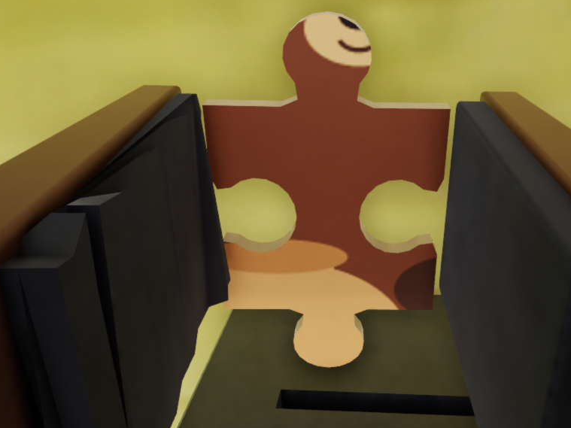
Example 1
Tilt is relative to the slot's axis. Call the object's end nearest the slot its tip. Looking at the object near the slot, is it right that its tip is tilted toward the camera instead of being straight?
No
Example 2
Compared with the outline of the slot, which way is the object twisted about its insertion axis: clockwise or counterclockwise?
It's twisted counterclockwise.
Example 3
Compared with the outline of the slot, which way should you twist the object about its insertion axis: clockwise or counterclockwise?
Twist it clockwise.
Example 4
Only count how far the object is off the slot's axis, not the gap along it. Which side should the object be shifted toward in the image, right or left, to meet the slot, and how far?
Right, 7.4 mm
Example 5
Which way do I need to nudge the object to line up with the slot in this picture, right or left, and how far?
Right, 7.4 mm
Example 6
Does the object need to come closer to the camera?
Yes.
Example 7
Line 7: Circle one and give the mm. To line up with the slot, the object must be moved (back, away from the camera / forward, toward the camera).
Forward, toward the camera, 1.9 mm
